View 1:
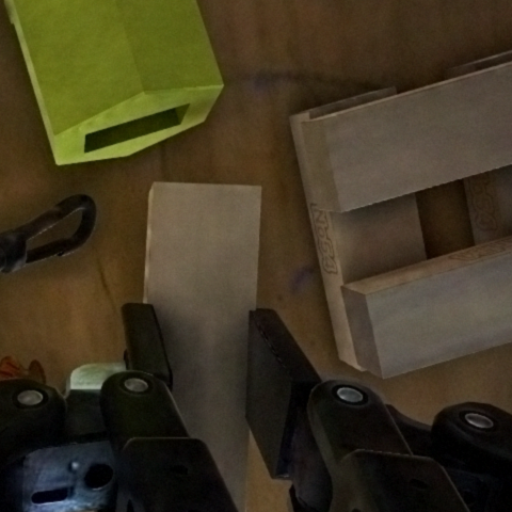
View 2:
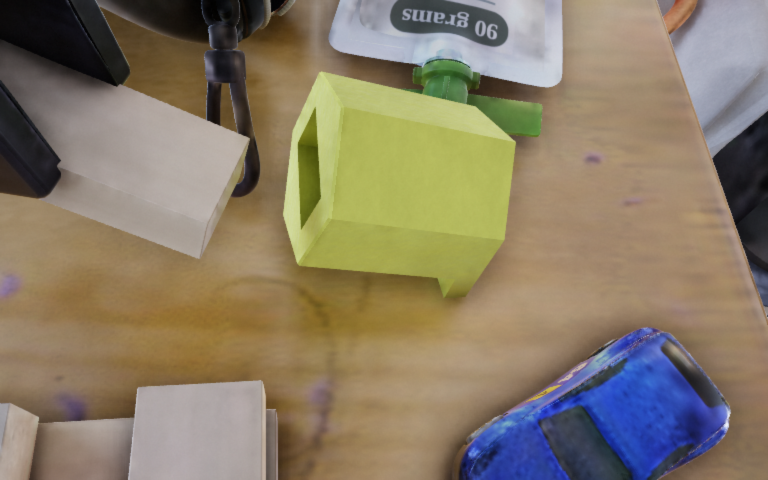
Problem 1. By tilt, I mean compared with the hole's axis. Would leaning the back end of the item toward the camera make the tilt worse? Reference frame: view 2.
No

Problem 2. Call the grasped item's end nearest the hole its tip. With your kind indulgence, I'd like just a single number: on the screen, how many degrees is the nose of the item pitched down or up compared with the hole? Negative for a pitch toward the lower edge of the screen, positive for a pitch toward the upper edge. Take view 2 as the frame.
-14.3°

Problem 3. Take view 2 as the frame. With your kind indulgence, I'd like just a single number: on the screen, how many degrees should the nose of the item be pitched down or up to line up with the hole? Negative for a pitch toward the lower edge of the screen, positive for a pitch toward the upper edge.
+14.3°

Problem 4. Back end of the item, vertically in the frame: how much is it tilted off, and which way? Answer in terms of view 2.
14.3°, up

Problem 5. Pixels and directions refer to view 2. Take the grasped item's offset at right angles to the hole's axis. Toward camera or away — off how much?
6.2 mm toward the camera.

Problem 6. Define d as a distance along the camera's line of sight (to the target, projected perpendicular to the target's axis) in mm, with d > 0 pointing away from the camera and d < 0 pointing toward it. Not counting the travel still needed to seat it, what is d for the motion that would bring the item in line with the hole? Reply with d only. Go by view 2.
6.2

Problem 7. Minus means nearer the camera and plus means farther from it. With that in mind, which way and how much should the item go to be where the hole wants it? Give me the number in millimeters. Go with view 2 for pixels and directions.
+6.2 mm

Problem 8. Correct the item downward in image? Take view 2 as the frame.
No
